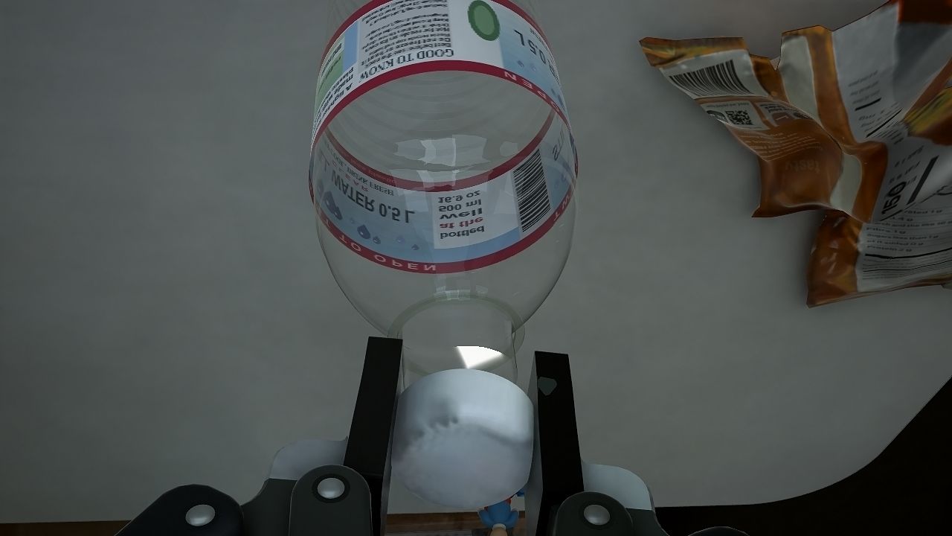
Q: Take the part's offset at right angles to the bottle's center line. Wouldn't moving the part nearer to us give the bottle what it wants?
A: Yes
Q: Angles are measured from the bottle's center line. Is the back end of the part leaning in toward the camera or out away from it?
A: toward
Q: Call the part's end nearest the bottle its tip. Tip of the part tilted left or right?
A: Right
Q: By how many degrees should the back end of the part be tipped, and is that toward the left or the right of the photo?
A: 6°, toward the right.
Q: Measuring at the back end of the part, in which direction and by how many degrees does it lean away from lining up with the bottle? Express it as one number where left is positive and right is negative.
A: +6°
